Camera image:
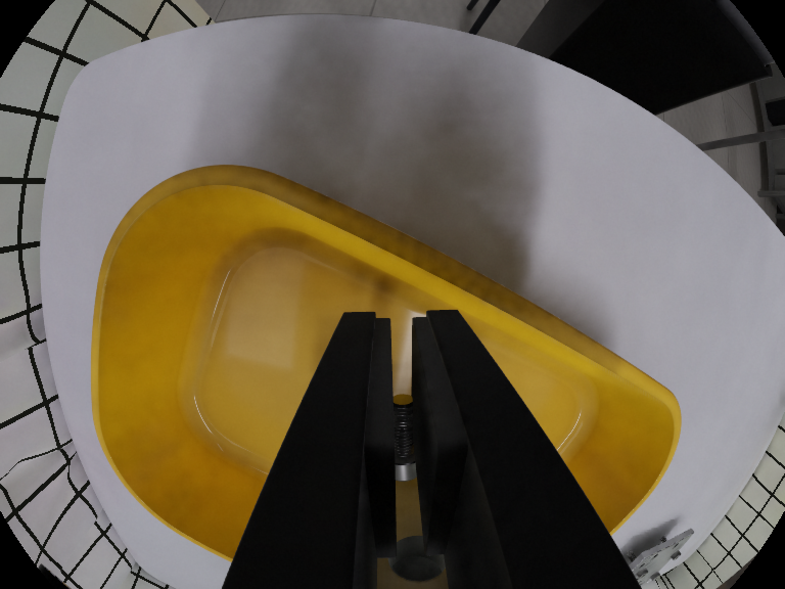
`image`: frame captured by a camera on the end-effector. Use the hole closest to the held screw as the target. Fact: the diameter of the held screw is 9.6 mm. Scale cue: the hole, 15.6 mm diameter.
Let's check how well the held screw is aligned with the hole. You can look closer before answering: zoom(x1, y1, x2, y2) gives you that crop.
zoom(280, 329, 540, 589)
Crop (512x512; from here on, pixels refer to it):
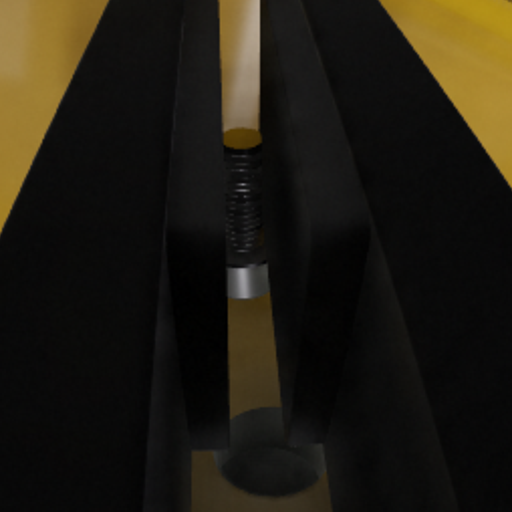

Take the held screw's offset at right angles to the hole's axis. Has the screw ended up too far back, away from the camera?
Yes

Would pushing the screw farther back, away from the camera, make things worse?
Yes

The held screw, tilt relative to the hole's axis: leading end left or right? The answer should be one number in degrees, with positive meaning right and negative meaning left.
1
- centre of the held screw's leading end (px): (241, 276)
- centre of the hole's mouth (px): (272, 449)
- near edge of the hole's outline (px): (269, 497)
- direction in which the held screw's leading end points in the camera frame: [0.02, 0.98, 0.18]
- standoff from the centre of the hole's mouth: 2.33 cm
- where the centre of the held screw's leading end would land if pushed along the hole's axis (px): (237, 382)
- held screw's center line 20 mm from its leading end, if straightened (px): (246, 144)
